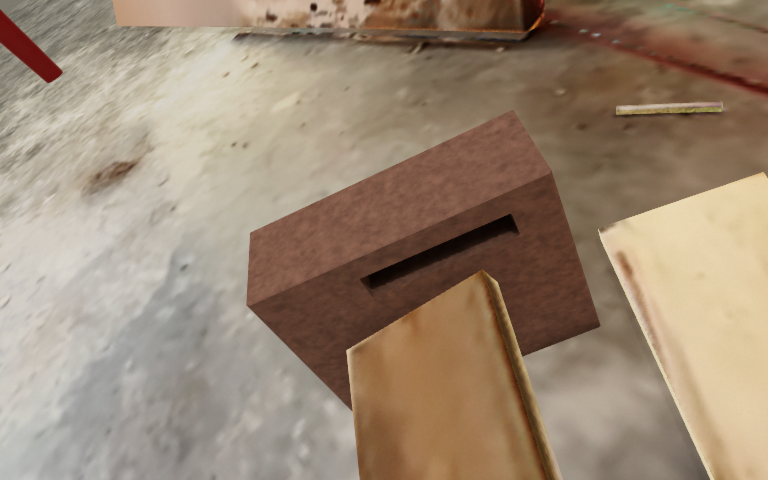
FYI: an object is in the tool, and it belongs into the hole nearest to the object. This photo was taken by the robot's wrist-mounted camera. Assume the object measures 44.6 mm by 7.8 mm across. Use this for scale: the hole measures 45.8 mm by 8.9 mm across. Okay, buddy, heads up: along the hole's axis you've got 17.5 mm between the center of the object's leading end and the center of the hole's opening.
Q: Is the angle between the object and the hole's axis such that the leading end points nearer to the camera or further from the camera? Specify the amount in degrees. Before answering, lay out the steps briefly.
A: Leading end at (418, 316)
30 mm back along its center line: (439, 422)
If it were straight, that would be at (443, 418)
The difference has a component of 3.0 px further from the camera
At about 2.38 px/mm, that's 3.0 / 2.38 = 1.3 mm
Its back end leans asin(1.3 / 30) = 2° that way, so its leading end points nearer to the camera
So: 2° nearer
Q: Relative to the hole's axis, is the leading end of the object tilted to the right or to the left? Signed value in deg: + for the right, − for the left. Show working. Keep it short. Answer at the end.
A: Leading end at (418, 316)
30 mm back along its center line: (439, 422)
If it were straight, that would be at (443, 418)
The difference has a component of 4.2 px to the left
At about 4.5 px/mm, that's 4.2 / 4.5 = 0.9 mm
Its back end leans asin(0.9 / 30) = 2° that way, so its leading end points to the right
So: +2
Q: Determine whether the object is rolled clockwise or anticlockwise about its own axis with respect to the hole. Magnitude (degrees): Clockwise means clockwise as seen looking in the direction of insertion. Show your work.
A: Across its leading end, its midline runs from (355, 355) to (489, 272)
Matched to the hole, that would run from (341, 345) to (499, 285)
So it's rolled about 16° anticlockwise
So: 16° anticlockwise
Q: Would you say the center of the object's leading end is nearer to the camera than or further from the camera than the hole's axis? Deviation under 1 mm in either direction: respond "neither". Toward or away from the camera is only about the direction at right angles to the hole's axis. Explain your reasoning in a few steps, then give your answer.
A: Leading end at (418, 316), hole at (439, 257)
Gap along the axis ≈ 17.5 mm
Pushed straight in, it lands at (406, 269)
Its miss has a component of 3.8 px further from the camera
Scale that way ≈ 2.52 px/mm
Offset = 3.8 / 2.52 = 1.5 mm
So: further
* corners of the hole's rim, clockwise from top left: (359, 279), (511, 213), (520, 234), (372, 297)
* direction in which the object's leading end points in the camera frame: [-0.12, -0.69, 0.71]
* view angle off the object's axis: 52°
